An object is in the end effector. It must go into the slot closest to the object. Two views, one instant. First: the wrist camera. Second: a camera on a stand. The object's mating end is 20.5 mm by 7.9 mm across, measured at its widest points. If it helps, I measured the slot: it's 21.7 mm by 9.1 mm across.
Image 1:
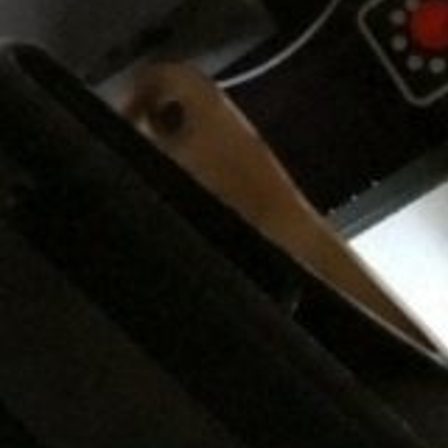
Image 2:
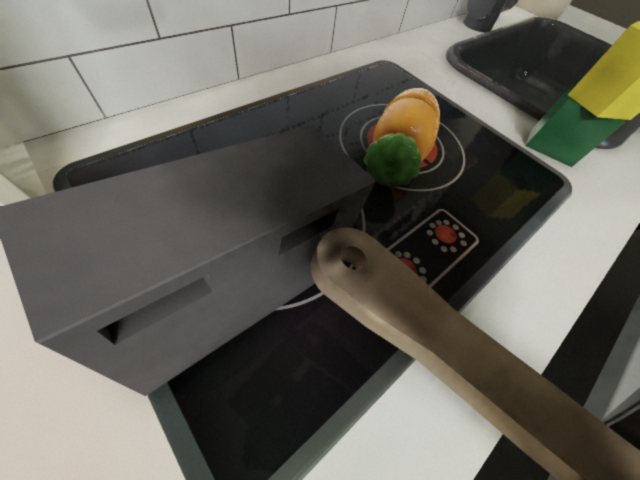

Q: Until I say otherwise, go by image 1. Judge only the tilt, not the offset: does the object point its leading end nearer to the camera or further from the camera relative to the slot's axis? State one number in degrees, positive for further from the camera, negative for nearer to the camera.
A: 1

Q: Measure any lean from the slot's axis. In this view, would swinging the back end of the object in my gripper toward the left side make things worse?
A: No

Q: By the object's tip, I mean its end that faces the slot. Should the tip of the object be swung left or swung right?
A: It should be swung right.

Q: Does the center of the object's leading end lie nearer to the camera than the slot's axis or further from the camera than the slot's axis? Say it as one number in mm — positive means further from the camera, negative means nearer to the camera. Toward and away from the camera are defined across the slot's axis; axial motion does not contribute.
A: -0.5
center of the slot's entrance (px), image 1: [126, 58]
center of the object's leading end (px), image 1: [138, 79]
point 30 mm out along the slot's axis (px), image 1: [200, 189]
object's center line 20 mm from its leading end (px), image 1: [205, 153]
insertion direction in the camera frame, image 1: [-0.52, -0.82, 0.24]
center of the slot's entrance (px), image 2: [309, 231]
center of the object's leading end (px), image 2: [321, 242]
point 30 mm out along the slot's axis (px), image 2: [381, 310]
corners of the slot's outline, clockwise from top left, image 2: [281, 237], [339, 207], [332, 226], [278, 255]
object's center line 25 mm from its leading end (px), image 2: [391, 299]
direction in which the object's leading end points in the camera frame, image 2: [-0.76, -0.62, 0.20]
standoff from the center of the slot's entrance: 5.1 mm
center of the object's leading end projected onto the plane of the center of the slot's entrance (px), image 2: [310, 230]
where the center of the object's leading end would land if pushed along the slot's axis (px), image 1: [125, 57]
